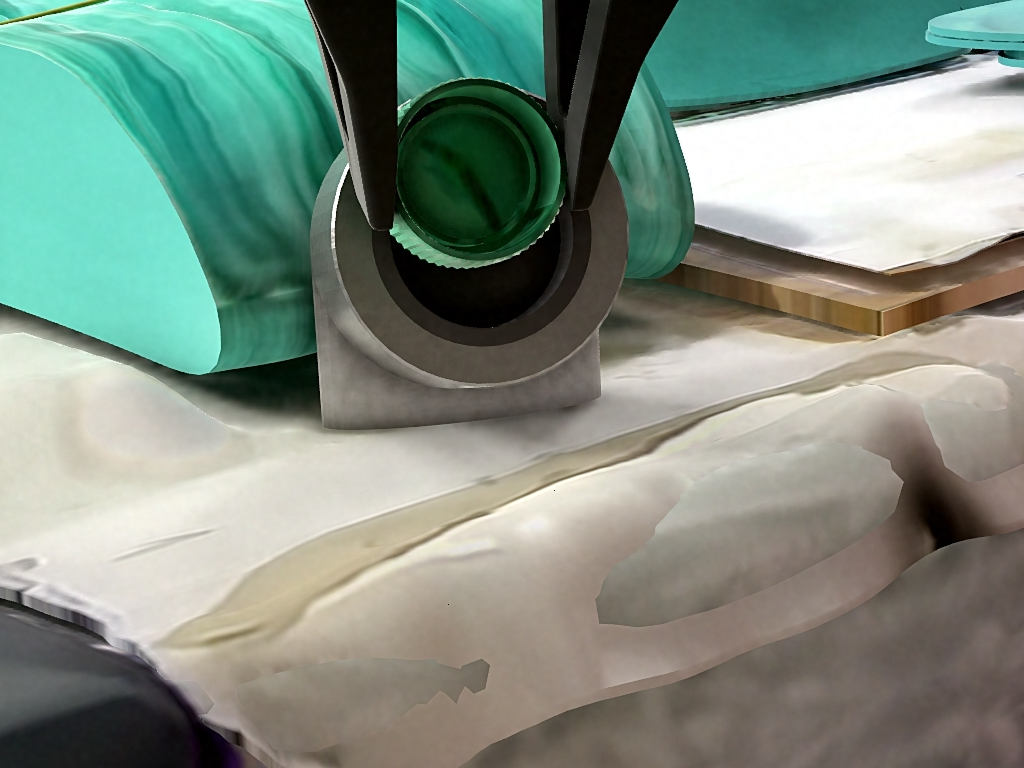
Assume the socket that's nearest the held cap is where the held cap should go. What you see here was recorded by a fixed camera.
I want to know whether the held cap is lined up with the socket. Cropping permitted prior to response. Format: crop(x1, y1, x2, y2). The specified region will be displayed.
crop(190, 0, 640, 450)
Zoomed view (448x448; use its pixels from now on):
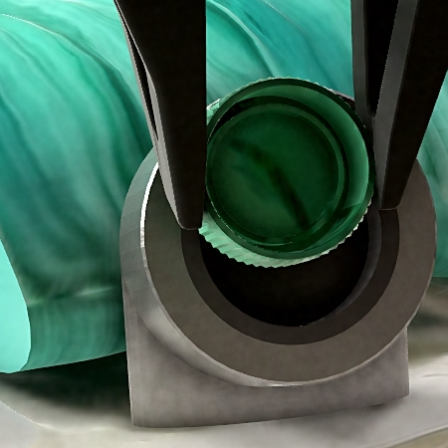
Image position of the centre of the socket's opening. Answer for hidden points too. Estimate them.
[291, 233]
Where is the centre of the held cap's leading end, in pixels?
[268, 177]
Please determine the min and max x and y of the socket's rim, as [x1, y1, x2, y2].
[199, 140, 381, 326]
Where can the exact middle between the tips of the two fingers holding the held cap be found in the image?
[283, 207]
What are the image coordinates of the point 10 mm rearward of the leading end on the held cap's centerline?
[278, 172]
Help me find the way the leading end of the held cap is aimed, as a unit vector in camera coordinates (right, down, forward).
[-0.20, 0.01, 0.98]
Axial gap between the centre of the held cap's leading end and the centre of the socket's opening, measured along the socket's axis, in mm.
Unclear from nearly end-on: probably 0 to 34 mm. A side view would settle it.
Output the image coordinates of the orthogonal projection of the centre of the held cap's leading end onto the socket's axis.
[306, 228]
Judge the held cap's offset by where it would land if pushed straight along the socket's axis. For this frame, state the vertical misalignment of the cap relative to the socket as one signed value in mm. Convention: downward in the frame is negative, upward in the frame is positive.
+8.8 mm
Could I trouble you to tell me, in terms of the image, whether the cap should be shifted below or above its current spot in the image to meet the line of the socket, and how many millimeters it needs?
Below, 8.8 mm
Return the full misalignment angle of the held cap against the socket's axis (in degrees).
0
